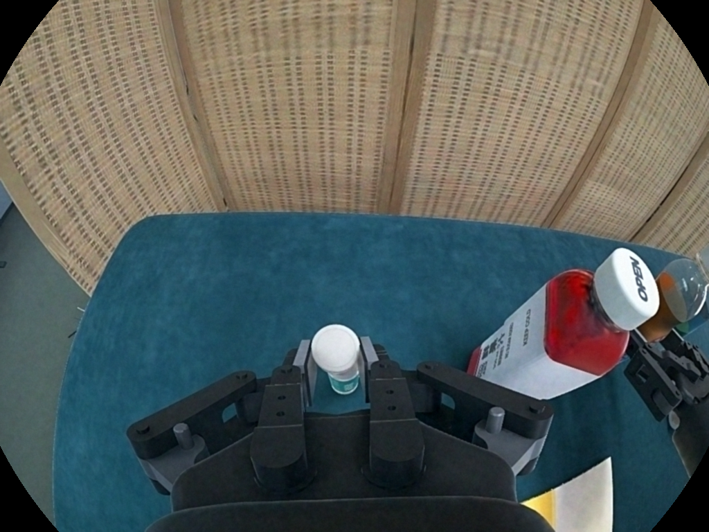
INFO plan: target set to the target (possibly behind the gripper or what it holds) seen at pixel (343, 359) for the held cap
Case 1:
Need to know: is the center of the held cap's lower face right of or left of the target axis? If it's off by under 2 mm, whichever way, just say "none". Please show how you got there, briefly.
Lower end at x=336, y=353, target at x=343, y=359
Gap along the axis ≈ 12.9 mm
Pushed straight on, it lands at x=336, y=359
Its miss has a component of 6.2 px left
Scale that way ≈ 1.56 px/mm
Offset = 6.2 / 1.56 = 4.0 mm
Answer: left
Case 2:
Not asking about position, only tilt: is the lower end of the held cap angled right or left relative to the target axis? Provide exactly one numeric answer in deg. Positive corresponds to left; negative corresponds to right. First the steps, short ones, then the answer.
Lower end at x=336, y=353
20 mm back along its center line: x=335, y=349
If it were straight, that would be at x=334, y=343
The difference has a component of 0.7 px right
At about 1.88 px/mm, that's 0.7 / 1.88 = 0.4 mm
Its top leans asin(0.4 / 20) = 1° that way, so its lower end points left
Answer: 1
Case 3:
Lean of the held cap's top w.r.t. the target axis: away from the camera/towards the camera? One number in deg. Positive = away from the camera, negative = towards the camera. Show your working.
If it were straight, the held cap would be seen about 17° from end-on
It's seen about 7° from end-on
Its top leans 17 - 7 = 10° towards the camera, so its lower end points away from the camera
Answer: -10
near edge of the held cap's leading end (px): x=338, y=374
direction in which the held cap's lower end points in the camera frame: [-0.06, 0.42, 0.91]
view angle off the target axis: 15°
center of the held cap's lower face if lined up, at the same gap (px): x=342, y=353
